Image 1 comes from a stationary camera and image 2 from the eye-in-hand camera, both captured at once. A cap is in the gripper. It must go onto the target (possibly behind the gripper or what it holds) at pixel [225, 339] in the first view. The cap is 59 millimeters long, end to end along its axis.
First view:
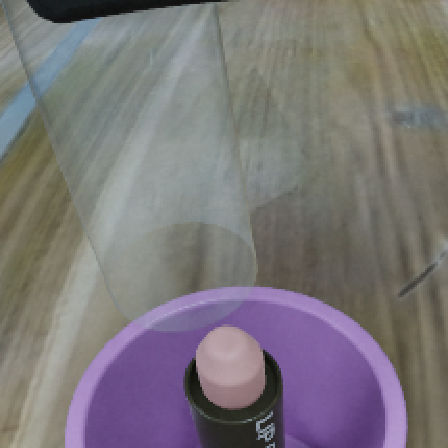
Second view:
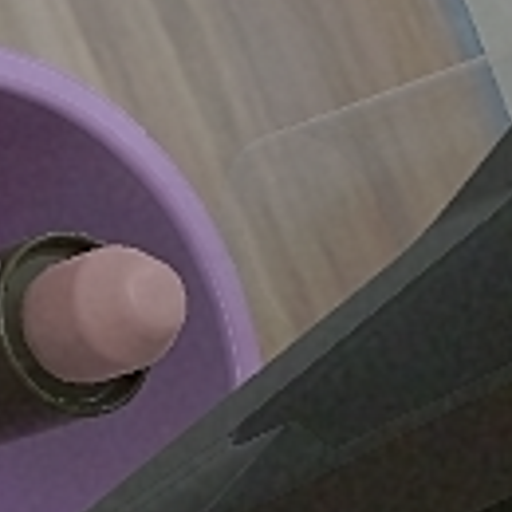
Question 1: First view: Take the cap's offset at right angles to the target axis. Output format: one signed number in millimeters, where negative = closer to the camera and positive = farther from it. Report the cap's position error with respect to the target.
2.0

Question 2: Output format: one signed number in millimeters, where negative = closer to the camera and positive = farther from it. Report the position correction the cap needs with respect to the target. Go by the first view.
-2.0

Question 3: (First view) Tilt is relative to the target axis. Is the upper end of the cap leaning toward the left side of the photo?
Yes

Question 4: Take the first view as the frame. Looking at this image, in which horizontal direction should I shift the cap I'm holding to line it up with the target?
To the right.
